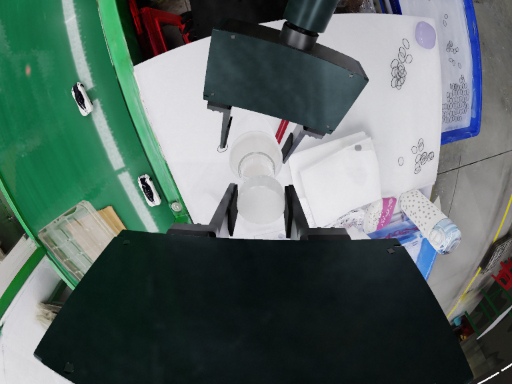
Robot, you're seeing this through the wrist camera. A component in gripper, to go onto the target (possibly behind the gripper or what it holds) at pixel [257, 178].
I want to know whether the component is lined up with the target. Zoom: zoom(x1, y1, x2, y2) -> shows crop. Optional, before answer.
zoom(210, 140, 310, 240)
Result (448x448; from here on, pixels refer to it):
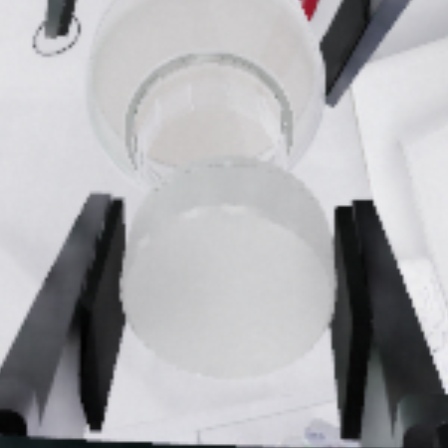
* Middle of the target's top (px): (212, 172)
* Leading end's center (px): (230, 243)
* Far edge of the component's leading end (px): (239, 323)
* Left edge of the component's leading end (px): (131, 248)
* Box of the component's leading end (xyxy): [130, 154, 331, 323]
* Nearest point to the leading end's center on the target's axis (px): (219, 243)
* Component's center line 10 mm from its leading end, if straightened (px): (233, 270)
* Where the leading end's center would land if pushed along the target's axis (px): (222, 172)
